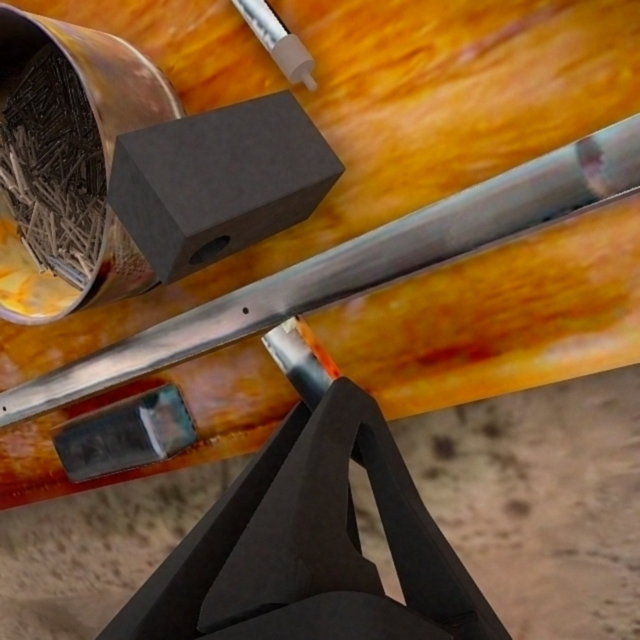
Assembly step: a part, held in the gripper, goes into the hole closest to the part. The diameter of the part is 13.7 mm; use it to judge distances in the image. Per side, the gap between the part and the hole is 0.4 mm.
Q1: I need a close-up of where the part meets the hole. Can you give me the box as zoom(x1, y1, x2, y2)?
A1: zoom(160, 170, 430, 440)
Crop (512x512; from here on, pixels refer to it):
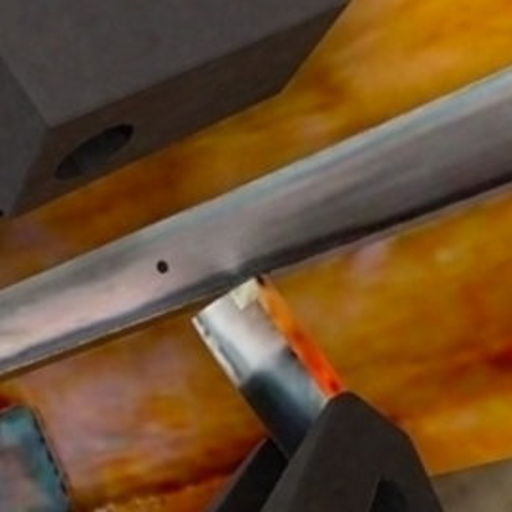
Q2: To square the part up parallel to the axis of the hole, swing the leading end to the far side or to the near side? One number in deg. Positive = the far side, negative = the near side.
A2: -1
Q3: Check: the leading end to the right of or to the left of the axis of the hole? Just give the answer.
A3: right
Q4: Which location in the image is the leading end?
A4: (227, 296)
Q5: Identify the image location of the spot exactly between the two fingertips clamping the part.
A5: (333, 437)
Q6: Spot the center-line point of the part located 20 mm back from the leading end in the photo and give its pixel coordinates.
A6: (302, 405)
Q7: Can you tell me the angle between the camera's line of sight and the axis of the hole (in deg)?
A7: 73°
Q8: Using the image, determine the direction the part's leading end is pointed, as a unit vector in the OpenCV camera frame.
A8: [-0.57, -0.82, 0.08]
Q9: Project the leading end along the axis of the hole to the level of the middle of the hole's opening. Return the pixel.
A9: (116, 136)
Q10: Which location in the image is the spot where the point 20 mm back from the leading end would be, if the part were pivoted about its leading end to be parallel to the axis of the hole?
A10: (302, 404)
